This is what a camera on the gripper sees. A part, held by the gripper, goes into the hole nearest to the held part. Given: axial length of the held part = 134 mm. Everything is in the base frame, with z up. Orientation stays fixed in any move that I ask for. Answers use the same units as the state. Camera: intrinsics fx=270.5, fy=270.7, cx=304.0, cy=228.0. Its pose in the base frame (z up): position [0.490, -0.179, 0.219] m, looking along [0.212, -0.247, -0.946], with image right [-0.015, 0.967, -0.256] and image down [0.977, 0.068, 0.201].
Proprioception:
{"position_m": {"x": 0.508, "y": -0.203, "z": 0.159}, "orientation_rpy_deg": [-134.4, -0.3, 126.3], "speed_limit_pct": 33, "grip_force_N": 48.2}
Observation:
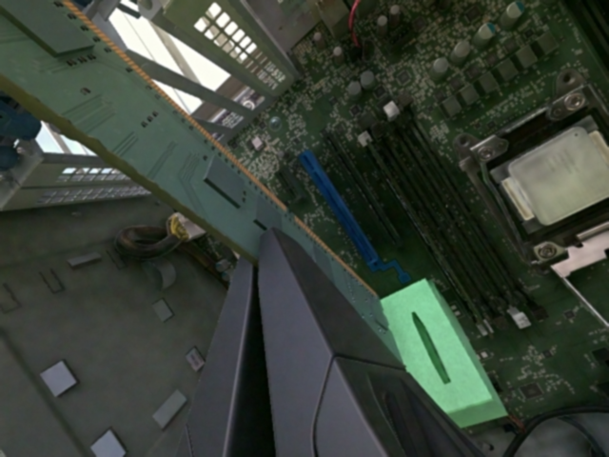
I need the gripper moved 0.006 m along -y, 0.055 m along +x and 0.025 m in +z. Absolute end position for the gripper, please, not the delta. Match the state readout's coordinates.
{"x": 0.563, "y": -0.209, "z": 0.184}

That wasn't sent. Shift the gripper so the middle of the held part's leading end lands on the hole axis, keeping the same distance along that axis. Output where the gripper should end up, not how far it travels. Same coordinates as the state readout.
{"x": 0.504, "y": -0.197, "z": 0.160}
